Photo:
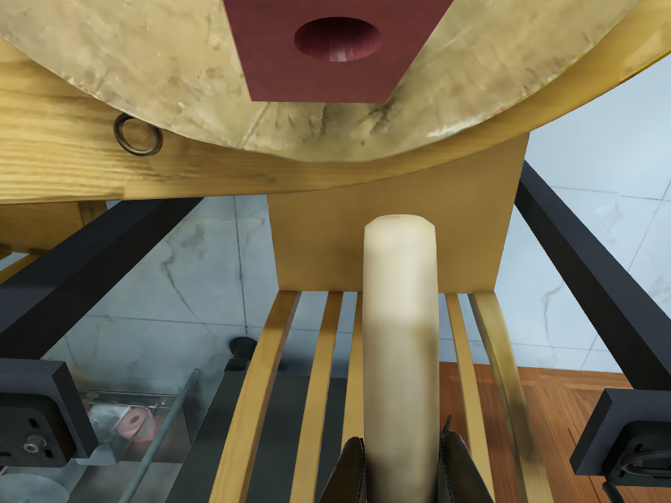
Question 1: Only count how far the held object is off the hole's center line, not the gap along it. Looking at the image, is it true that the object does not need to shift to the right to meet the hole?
Yes
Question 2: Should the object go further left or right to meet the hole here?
left
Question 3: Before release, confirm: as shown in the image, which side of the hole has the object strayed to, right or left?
Right
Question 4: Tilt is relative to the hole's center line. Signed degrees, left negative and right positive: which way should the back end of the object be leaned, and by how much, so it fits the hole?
+3°
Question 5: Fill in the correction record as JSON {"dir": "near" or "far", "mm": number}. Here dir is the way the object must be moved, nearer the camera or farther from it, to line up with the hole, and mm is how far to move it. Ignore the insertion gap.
{"dir": "near", "mm": 1.7}
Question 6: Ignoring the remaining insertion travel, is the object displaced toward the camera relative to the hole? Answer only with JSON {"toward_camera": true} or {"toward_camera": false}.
{"toward_camera": false}
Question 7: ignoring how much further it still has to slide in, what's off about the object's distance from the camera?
it's too far
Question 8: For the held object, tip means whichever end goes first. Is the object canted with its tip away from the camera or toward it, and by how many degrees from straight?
Tip toward the camera, 14°
